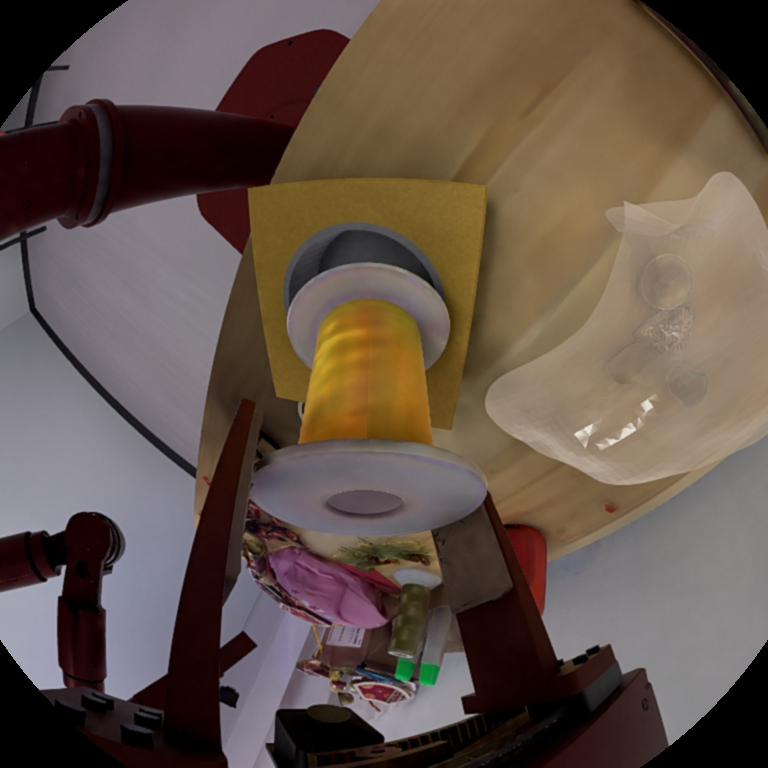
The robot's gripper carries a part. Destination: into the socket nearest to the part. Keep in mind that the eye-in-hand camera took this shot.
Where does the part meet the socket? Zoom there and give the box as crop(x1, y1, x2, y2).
crop(210, 250, 640, 680)
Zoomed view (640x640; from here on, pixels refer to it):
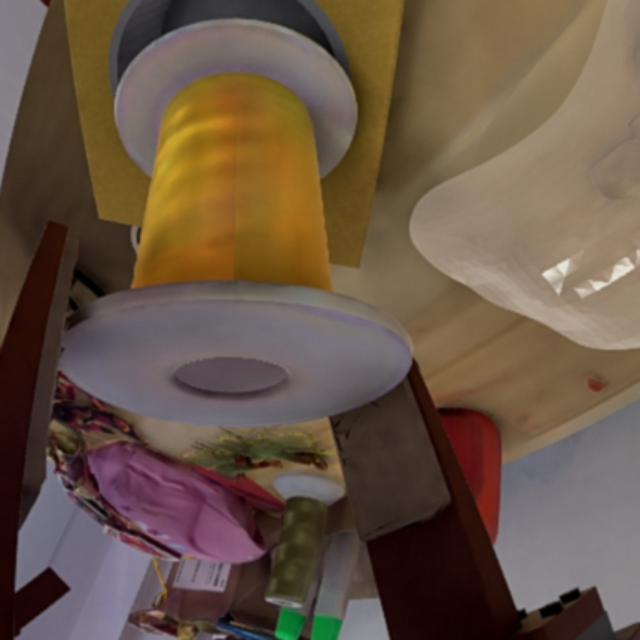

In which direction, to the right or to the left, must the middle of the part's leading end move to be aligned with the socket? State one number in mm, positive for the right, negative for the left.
-9.0

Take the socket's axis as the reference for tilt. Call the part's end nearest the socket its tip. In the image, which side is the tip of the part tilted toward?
Left

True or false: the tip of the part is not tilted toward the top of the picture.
False

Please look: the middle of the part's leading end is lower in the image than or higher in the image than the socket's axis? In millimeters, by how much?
lower, 3.2 mm

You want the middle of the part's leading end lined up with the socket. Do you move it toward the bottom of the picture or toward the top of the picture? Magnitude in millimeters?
up, 3.2 mm

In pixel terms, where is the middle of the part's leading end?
(235, 122)

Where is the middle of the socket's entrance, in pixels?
(220, 86)

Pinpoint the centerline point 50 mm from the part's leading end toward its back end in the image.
(228, 301)

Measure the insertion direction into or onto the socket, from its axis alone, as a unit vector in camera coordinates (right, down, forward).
[0.25, -0.55, 0.80]

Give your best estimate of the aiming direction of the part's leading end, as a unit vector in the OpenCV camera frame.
[-0.01, -0.76, 0.65]

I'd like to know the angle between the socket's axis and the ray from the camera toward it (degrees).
28°

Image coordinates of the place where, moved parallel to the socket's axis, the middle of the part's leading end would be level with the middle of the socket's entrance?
(251, 99)

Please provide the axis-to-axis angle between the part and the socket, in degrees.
21°
